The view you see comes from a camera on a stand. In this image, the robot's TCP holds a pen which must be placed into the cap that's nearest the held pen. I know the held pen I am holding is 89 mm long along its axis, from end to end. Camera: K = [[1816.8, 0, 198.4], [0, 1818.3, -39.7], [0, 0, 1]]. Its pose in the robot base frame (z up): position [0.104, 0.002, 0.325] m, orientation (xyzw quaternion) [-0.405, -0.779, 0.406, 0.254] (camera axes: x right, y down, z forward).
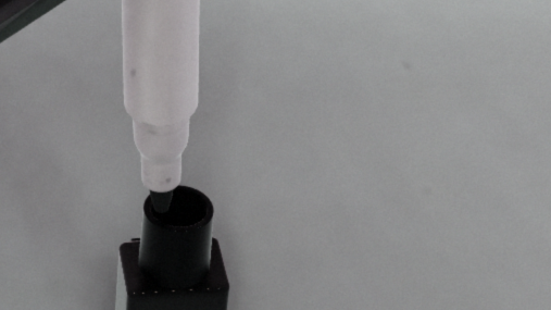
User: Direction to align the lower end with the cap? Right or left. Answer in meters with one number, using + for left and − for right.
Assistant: -0.0022
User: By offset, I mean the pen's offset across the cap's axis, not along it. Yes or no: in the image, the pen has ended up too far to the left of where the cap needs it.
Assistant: Yes
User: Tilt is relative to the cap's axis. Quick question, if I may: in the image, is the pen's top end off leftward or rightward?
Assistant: It is off 3° leftward.
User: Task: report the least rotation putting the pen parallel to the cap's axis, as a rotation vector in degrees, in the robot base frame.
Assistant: [-1, -5, 0]
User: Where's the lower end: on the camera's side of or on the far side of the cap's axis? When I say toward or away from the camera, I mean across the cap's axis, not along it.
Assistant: Camera's side
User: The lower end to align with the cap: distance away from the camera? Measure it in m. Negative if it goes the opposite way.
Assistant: 0.0020
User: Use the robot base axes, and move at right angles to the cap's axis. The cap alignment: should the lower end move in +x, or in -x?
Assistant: -x
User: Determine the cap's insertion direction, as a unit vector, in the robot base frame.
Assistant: [0.00, 0.00, -1.00]
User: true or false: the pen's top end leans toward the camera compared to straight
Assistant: true
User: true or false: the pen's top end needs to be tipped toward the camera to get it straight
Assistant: false
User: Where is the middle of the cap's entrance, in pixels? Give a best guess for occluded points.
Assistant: [178, 207]
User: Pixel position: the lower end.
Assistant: [161, 209]
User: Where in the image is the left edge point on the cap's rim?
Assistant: [150, 205]
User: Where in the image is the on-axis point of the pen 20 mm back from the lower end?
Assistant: [160, 90]
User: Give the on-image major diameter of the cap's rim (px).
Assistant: 56
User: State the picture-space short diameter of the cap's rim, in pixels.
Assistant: 37
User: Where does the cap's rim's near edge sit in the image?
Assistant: [177, 226]
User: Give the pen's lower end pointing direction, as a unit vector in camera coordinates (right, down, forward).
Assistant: [-0.01, 0.81, 0.59]
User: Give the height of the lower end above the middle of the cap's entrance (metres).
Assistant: 0.0012
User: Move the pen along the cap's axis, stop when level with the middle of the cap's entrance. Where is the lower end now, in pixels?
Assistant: [160, 216]
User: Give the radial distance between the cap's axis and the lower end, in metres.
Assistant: 0.0030
